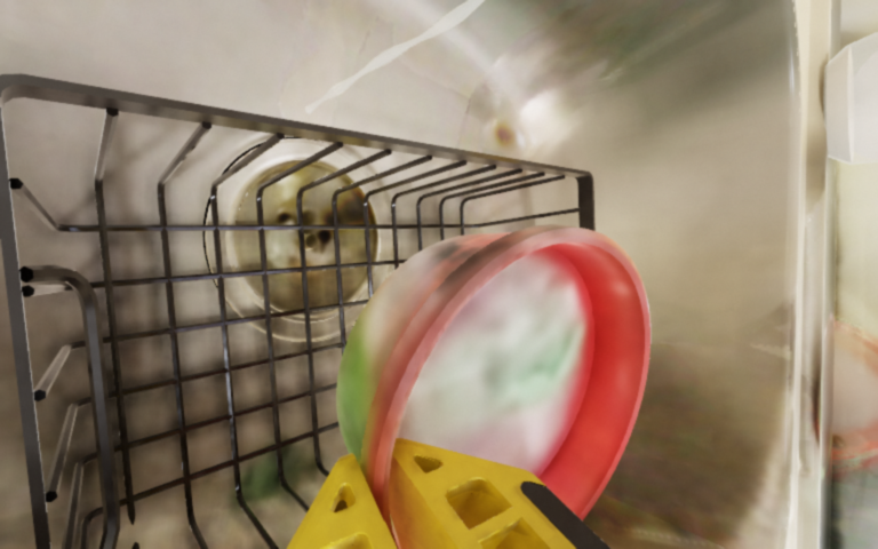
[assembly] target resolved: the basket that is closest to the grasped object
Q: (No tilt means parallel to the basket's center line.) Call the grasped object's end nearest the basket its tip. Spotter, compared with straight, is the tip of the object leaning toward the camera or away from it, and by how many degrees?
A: Away from the camera, 4°

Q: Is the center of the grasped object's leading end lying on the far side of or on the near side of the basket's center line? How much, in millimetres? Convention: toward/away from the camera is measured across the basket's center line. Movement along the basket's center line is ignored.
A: 9.8 mm to the near side

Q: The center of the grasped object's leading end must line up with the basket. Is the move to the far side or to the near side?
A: far side

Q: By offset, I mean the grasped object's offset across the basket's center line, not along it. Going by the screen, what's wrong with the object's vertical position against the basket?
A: It's low

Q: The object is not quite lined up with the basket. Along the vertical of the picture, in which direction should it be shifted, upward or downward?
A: Upward
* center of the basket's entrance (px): [437, 341]
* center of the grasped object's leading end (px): [461, 364]
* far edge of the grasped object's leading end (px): [540, 380]
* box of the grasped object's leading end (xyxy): [336, 234, 551, 488]
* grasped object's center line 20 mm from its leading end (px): [497, 387]
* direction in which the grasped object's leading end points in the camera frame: [-0.57, -0.22, 0.79]
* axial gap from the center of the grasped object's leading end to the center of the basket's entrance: 25.6 mm
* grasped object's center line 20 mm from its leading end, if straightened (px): [504, 373]
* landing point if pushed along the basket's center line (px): [417, 354]
